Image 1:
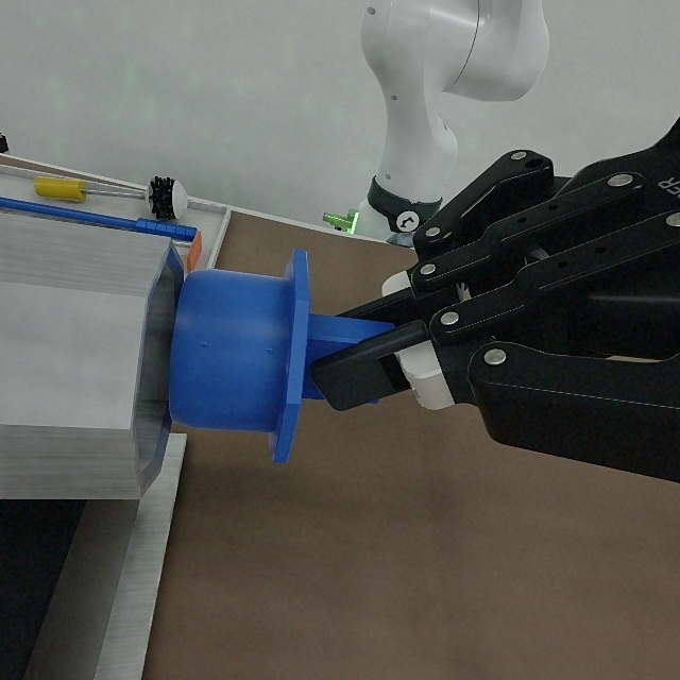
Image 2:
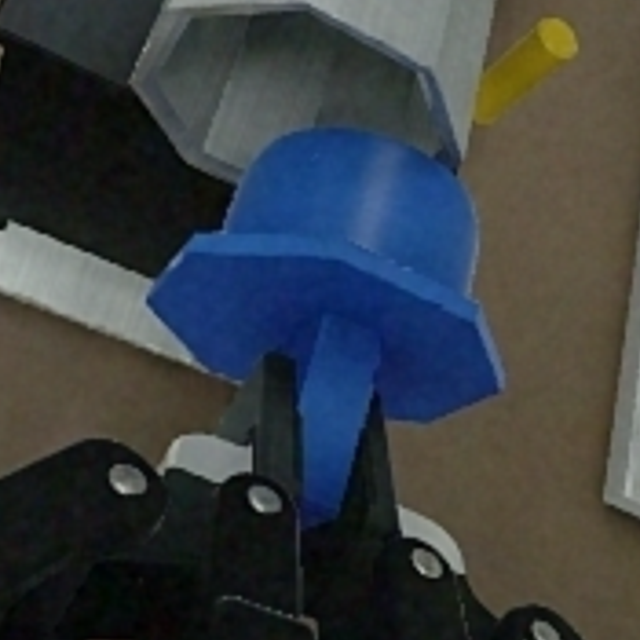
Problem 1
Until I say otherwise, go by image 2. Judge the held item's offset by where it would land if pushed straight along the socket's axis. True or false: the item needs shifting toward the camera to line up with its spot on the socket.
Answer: True
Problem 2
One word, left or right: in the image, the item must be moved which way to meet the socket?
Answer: left
